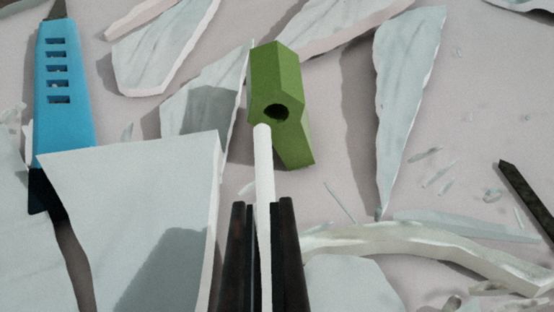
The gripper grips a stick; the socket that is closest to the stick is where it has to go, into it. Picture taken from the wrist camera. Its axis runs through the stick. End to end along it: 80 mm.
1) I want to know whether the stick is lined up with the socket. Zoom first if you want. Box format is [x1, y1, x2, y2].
[200, 60, 330, 190]
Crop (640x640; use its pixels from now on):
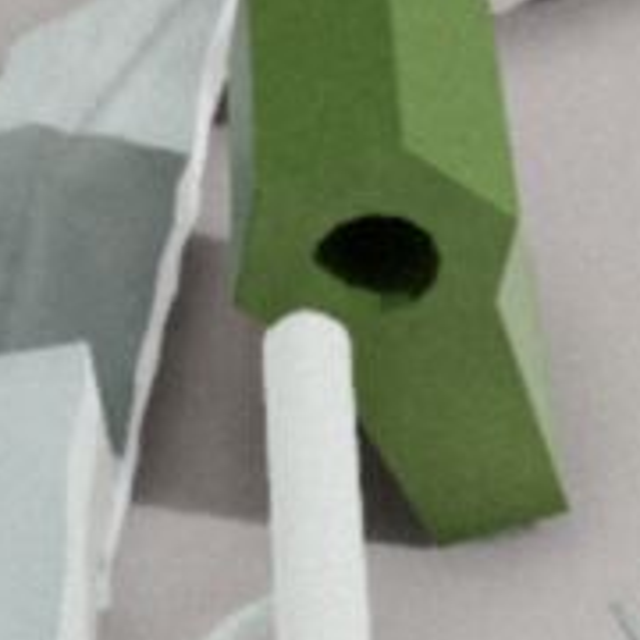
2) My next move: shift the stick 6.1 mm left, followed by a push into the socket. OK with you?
Not yet. That move goes the wrong way. Tilt the stick's rear end 13° towards the camera, pivoting on its leading end. Move the stick 6.1 mm right. Then guide it straight in.
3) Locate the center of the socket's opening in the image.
[375, 264]
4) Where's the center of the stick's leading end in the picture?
[305, 325]
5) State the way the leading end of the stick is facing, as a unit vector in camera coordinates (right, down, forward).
[-0.06, -0.84, 0.53]
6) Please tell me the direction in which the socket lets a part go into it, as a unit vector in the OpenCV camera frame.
[-0.06, -0.70, 0.71]
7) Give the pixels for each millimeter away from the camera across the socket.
9.2
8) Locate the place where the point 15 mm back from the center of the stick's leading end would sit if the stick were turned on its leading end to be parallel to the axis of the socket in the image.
[312, 453]
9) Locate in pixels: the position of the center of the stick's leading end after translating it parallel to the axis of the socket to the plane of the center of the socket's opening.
[302, 279]
